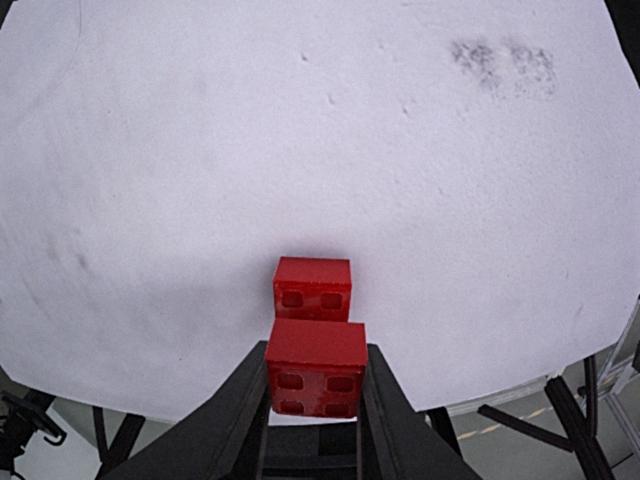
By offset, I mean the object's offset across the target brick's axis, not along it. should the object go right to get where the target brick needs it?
no

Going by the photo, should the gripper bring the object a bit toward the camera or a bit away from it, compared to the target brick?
A bit toward the camera, 3.1 mm.

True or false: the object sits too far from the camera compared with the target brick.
True
